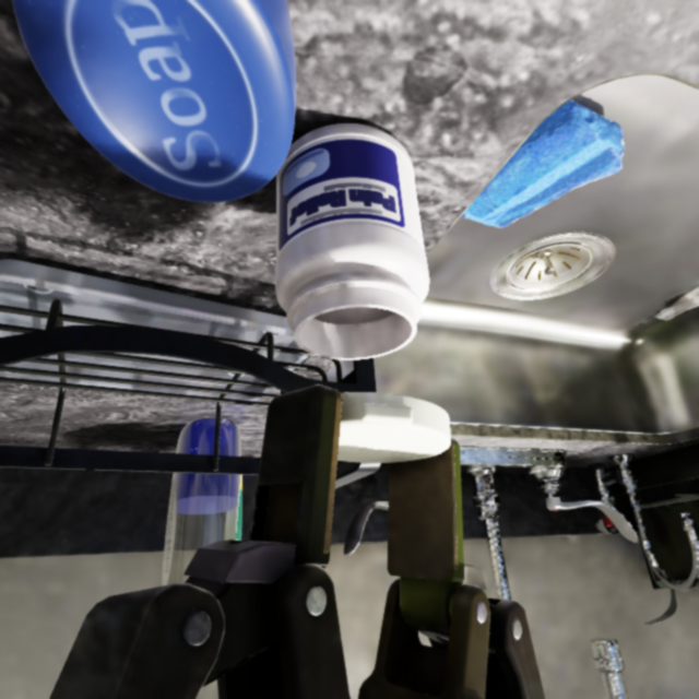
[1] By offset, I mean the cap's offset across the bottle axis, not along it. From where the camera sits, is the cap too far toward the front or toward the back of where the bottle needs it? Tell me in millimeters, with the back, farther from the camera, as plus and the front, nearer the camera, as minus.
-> -4.4 mm
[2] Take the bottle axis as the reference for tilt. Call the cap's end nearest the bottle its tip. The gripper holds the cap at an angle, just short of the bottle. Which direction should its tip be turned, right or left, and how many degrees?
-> Left, 5 degrees
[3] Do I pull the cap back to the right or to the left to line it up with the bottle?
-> left
